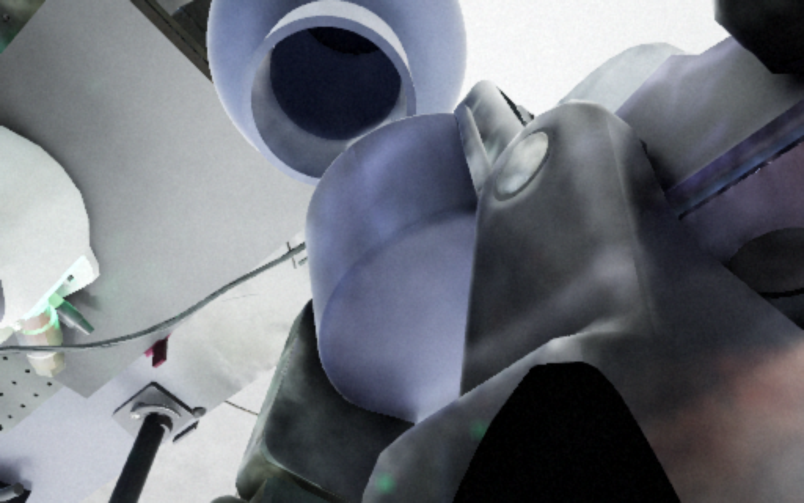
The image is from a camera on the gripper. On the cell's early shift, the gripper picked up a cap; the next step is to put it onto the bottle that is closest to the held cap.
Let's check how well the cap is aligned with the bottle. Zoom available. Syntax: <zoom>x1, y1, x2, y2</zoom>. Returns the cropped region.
<zoom>90, 0, 580, 490</zoom>
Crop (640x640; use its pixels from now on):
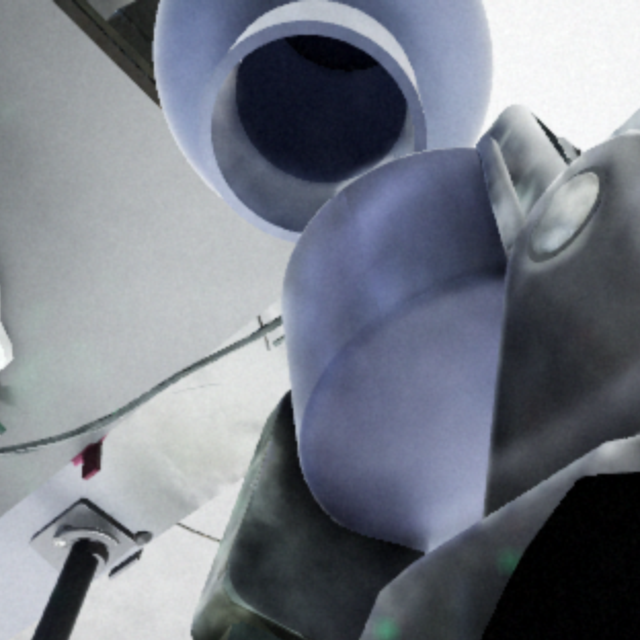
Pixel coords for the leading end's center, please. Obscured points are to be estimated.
x=438, y=292
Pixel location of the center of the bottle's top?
x=313, y=142
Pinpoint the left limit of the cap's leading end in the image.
x=280, y=308
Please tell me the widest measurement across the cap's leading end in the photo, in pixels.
316 px
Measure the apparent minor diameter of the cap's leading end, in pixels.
250 px
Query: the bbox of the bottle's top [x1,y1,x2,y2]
[198, 19, 427, 245]
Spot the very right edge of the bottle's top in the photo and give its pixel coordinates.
x=428, y=142
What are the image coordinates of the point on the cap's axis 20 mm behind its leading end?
x=480, y=390
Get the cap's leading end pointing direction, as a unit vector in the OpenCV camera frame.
[-0.21, -0.60, 0.77]
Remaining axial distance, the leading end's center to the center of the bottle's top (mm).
29 mm
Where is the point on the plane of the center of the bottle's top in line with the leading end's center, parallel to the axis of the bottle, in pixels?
x=423, y=209
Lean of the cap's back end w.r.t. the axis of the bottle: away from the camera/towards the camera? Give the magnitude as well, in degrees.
Away, 5.7°
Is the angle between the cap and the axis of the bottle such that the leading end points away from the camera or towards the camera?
Towards
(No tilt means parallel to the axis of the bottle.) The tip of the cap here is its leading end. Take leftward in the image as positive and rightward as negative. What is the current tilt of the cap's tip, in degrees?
9.3°
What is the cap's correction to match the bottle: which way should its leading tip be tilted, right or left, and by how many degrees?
Right, 9.3 degrees
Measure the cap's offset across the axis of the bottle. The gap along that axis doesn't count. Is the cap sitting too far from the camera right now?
Yes
